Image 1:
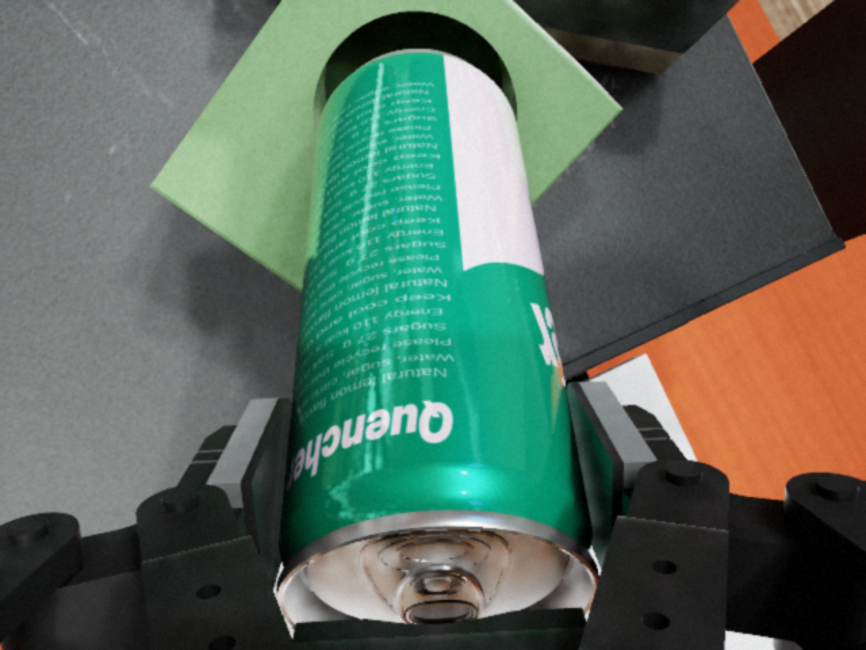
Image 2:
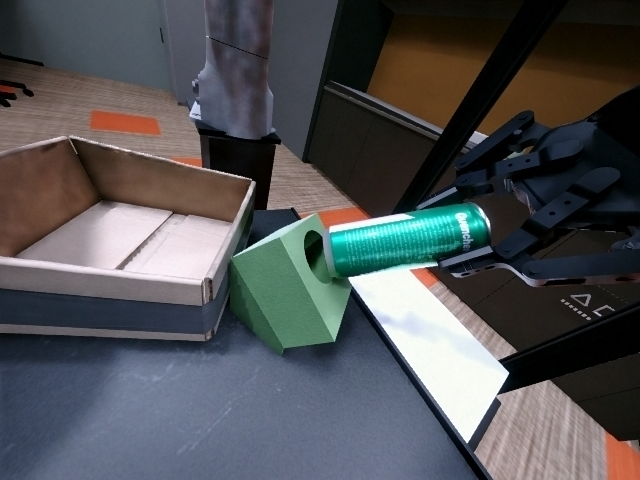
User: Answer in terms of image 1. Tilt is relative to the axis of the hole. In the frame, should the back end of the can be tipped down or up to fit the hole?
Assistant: up
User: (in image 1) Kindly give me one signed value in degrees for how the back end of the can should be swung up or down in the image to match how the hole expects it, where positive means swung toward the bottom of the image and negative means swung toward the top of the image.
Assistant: -19°
